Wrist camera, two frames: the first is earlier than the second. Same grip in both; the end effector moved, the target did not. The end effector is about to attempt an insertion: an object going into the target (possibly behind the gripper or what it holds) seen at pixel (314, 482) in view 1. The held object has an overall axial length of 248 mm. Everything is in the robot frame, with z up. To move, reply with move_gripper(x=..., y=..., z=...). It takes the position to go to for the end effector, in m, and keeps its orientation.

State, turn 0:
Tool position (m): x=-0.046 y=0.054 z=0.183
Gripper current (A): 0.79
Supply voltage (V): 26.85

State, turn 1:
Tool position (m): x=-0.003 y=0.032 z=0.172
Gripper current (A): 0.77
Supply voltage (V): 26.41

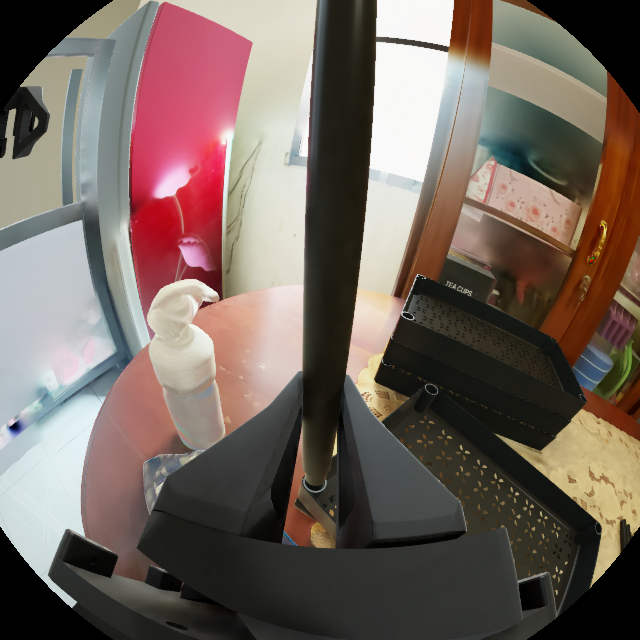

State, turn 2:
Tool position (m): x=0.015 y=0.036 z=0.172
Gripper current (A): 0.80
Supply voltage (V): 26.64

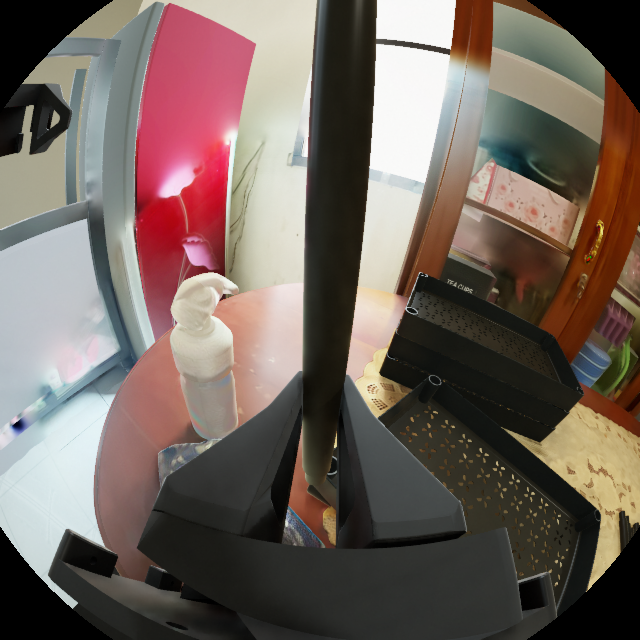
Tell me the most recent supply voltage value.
26.64 V
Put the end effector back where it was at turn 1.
move_gripper(x=-0.003, y=0.032, z=0.172)
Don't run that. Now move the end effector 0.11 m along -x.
move_gripper(x=-0.095, y=0.036, z=0.172)
